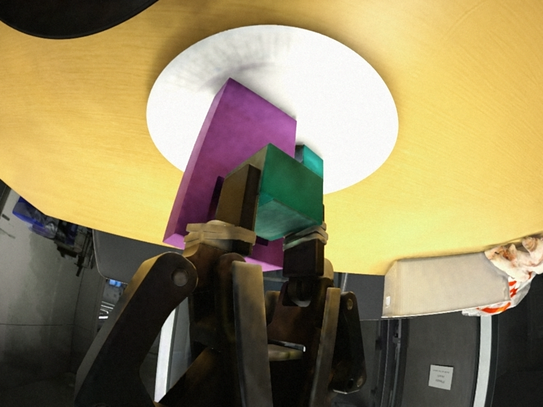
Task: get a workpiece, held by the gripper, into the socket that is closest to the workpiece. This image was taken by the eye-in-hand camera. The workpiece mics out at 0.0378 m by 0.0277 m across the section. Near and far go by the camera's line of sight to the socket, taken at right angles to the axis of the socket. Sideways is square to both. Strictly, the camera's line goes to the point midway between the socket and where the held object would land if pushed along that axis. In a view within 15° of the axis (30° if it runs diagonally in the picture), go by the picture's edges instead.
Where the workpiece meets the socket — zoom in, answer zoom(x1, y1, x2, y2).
zoom(150, 120, 320, 290)
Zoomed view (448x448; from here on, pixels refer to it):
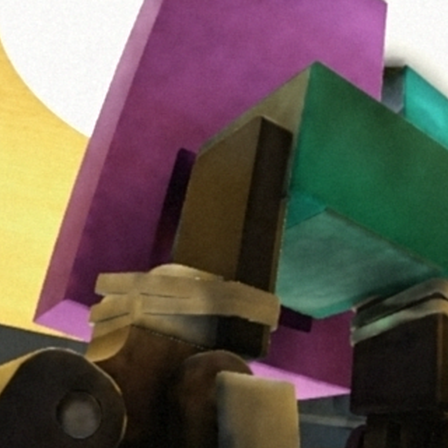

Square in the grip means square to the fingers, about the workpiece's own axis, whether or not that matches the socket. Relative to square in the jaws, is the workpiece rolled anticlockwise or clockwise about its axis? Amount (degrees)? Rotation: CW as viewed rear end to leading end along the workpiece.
3° clockwise

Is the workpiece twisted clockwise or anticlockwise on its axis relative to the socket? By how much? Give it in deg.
1° clockwise

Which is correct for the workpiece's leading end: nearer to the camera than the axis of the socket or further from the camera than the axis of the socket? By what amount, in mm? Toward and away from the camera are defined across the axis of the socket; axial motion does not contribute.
0.3 mm nearer

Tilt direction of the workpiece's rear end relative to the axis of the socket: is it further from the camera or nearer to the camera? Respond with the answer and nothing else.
further

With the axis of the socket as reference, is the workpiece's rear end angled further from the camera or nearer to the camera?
further
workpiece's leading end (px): (258, 235)
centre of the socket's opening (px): (244, 243)
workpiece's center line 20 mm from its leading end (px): (318, 206)
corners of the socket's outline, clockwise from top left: (178, 145), (326, 215), (310, 337), (143, 278)
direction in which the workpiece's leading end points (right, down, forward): [-0.64, 0.30, 0.71]
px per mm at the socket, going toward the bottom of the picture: 4.5
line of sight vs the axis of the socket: 36°
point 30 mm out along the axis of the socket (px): (329, 201)
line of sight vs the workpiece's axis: 40°
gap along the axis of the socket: 6.2 mm
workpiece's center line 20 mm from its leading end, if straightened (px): (315, 207)
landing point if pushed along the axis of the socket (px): (243, 243)
